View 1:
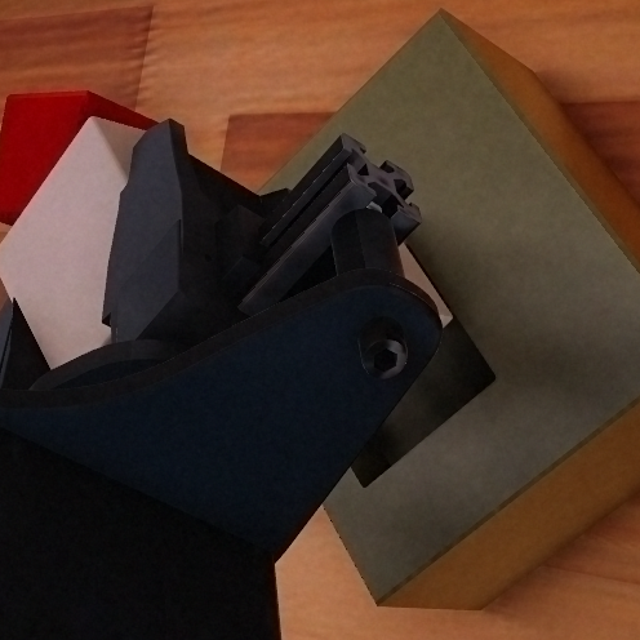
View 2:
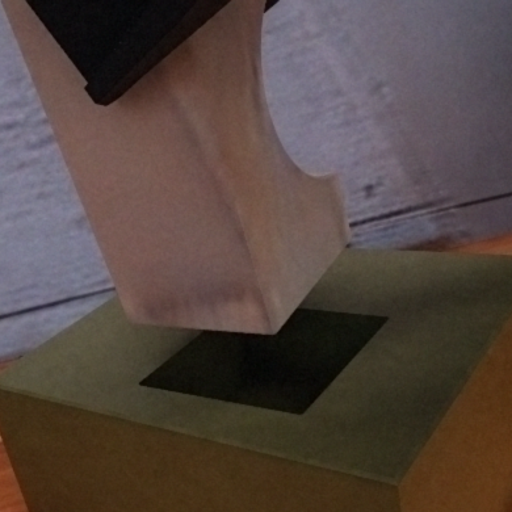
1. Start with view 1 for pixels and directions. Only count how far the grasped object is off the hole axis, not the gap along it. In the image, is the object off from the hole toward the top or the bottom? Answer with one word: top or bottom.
top

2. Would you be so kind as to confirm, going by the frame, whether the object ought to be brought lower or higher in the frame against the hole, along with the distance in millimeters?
Lower, 7.5 mm

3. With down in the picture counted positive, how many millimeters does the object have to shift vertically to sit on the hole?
7.5 mm

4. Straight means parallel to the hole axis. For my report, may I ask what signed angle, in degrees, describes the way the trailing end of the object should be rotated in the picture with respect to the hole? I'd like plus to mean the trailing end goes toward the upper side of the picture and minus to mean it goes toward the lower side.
+6°

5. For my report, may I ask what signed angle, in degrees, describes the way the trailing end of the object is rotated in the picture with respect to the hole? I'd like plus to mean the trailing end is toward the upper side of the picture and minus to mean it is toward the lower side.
-6°

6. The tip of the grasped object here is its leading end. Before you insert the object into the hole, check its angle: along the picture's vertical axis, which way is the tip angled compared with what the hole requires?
Up

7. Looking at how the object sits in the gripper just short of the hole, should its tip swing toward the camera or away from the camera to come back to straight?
Its tip should swing 6° away from the camera.

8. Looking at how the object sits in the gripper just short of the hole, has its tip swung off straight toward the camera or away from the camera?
Its tip has swung 6° toward the camera.
